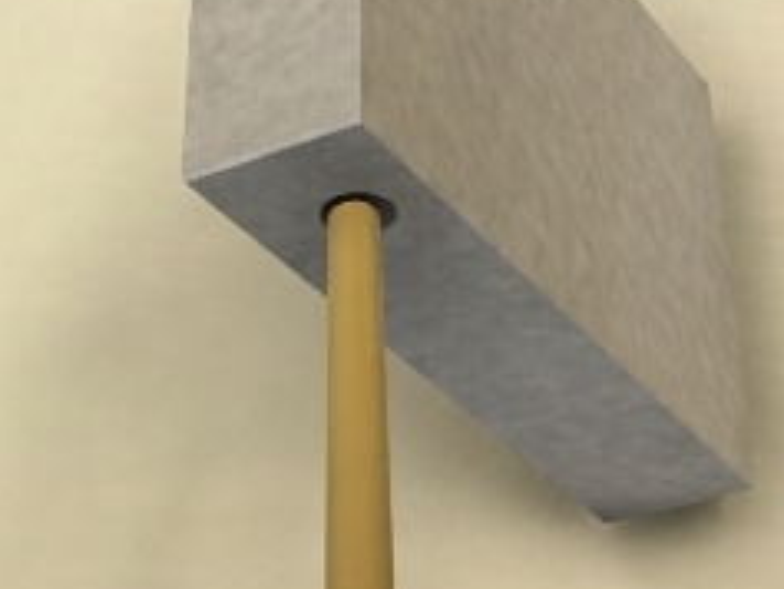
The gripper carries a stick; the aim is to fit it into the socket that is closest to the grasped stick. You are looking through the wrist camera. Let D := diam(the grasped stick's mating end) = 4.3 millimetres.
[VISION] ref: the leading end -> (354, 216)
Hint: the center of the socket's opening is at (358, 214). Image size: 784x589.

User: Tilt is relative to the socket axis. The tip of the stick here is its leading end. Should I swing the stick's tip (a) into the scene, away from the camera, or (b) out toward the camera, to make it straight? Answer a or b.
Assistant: b

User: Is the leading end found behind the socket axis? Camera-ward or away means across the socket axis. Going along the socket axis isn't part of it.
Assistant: no

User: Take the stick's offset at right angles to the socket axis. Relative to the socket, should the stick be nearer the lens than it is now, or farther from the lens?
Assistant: Farther

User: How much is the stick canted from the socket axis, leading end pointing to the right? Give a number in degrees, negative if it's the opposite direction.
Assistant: -0.8
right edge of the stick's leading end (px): (379, 216)
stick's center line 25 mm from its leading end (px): (358, 498)
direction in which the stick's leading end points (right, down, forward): [0.00, -0.68, 0.73]
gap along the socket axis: 3.0 mm
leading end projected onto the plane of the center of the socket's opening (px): (354, 182)
